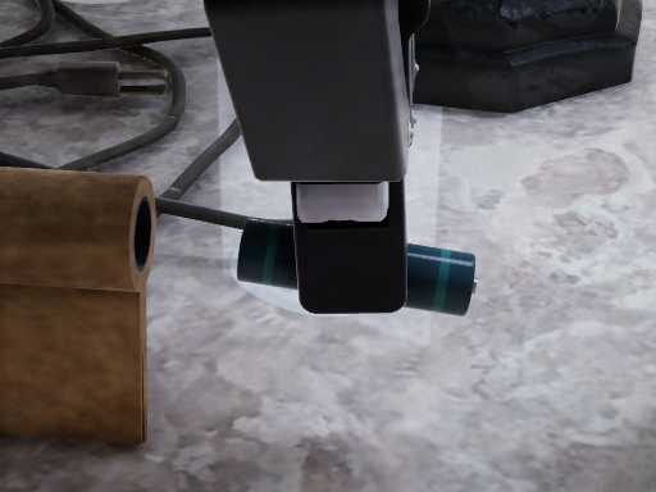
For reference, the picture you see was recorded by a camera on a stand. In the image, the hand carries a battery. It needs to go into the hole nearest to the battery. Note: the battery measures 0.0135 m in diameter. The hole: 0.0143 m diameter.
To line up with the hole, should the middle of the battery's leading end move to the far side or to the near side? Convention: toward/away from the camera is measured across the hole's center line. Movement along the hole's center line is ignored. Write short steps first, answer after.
Leading end at (240, 248), hole at (143, 233)
Gap along the axis ≈ 20.4 mm
Pushed straight in, it lands at (145, 242)
Its miss has a component of 3.0 px to the far side
Scale that way ≈ 1.05 px/mm
Offset = 3.0 / 1.05 = 2.9 mm
Answer: near side
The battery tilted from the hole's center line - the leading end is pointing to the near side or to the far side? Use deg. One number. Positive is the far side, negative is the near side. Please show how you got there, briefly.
If it were straight, the battery would be seen about 81° from end-on
It's seen about 86° from end-on
Its back end leans 86 - 81 = 5° to the far side, so its leading end points to the near side
Answer: -5
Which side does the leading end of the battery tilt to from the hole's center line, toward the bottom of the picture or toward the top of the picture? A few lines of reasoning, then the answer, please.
Leading end at (240, 248)
50 mm back along its center line: (473, 285)
If it were straight, that would be at (477, 264)
The difference has a component of 22.0 px toward the bottom of the picture
At about 4.76 px/mm, that's 22.0 / 4.76 = 4.6 mm
Its back end leans asin(4.6 / 50) = 5° that way, so its leading end points toward the top of the picture
Answer: up
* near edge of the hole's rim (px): (135, 233)
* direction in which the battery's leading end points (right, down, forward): [-0.99, -0.16, 0.00]
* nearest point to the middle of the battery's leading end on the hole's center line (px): (238, 240)
